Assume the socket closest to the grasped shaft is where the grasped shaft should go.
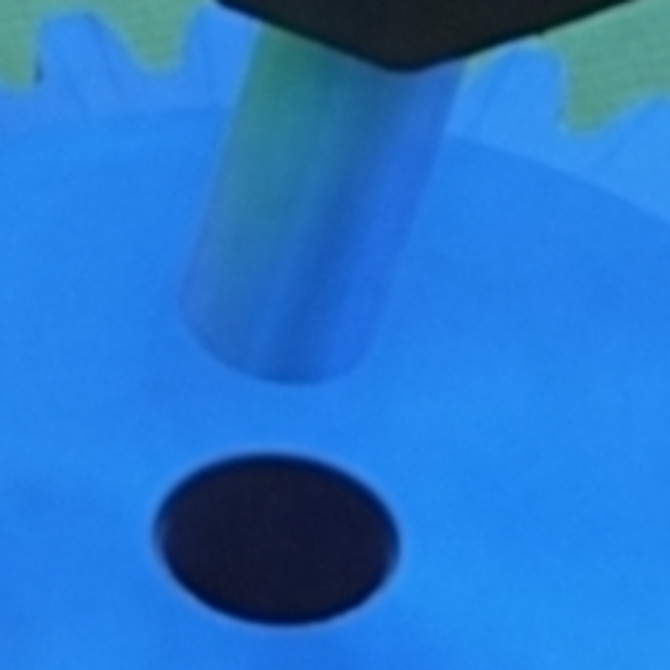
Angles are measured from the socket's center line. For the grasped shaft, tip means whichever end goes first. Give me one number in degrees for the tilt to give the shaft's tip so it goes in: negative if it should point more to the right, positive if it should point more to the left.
-9°
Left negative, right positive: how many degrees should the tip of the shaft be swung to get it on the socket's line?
9°
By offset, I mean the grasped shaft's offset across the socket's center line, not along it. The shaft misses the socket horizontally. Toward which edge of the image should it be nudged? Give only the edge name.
right
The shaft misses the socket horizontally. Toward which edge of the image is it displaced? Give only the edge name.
left
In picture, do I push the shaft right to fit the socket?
Yes
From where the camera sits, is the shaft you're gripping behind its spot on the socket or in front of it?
Behind
